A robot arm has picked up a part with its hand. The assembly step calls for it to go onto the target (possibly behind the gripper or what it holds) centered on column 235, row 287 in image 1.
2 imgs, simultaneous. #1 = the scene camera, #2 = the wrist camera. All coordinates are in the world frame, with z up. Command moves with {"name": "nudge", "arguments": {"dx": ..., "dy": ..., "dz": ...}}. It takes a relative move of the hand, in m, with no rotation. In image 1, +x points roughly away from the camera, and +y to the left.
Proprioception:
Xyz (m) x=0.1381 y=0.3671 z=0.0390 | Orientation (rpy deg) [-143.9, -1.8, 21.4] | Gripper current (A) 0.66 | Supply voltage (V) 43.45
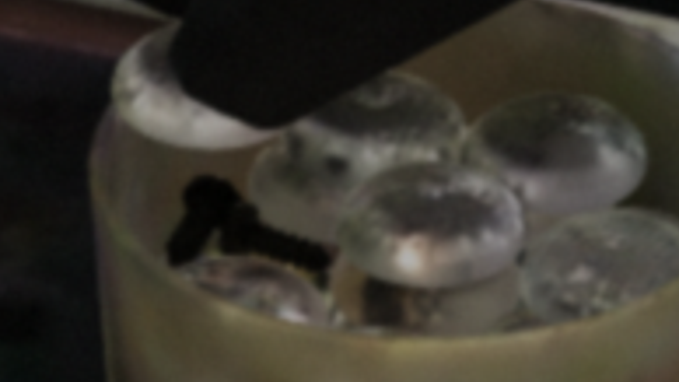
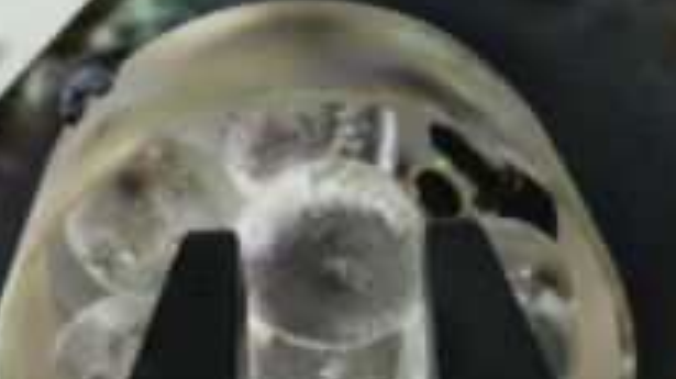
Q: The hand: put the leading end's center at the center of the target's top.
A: {"name": "nudge", "arguments": {"dx": -0.0003, "dy": -0.0021, "dz": -0.0179}}
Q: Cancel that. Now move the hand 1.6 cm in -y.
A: {"name": "nudge", "arguments": {"dx": 0.0000, "dy": -0.0160, "dz": 0.0000}}
